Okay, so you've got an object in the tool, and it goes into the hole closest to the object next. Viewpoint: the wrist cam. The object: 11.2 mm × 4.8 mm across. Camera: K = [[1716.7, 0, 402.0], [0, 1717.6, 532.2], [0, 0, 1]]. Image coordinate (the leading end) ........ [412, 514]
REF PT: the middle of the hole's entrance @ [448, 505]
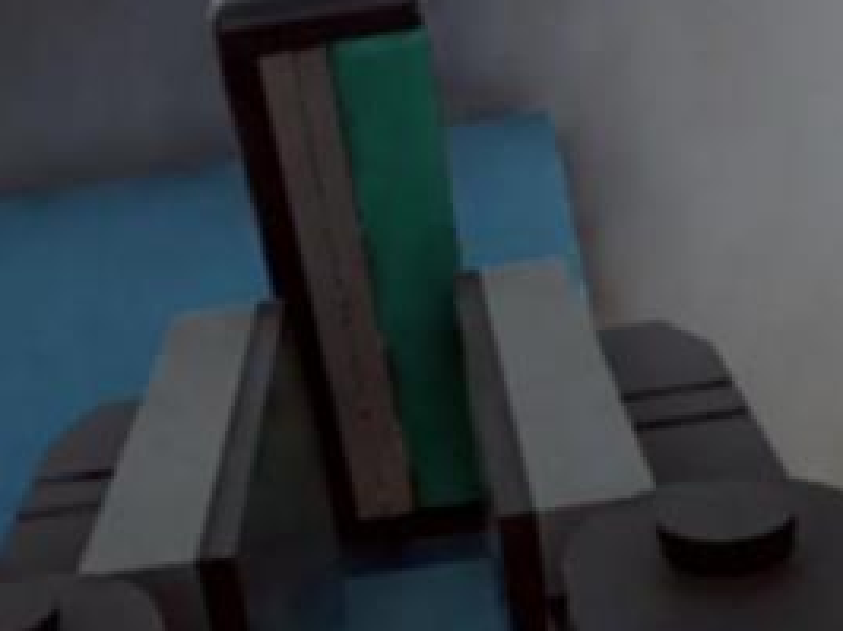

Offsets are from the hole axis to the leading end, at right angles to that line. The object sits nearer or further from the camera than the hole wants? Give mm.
Nearer, 1.4 mm.
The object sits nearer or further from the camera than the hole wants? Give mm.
Nearer, 1.4 mm.
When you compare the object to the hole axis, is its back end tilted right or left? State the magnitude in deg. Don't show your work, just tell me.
right, 1 deg
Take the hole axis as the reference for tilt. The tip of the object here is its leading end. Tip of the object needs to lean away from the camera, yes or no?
No
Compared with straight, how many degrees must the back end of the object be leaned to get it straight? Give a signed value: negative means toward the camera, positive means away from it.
+7°
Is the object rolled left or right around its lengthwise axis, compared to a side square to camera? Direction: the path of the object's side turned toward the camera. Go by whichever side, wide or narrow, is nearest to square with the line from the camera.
left
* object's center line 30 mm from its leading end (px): [339, 135]
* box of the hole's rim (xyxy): [356, 467, 543, 544]
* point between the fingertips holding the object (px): [396, 481]
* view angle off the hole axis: 52 deg
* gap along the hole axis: 0.10 cm
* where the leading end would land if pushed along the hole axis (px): [414, 525]
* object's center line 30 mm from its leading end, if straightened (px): [326, 104]
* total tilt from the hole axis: 7 deg
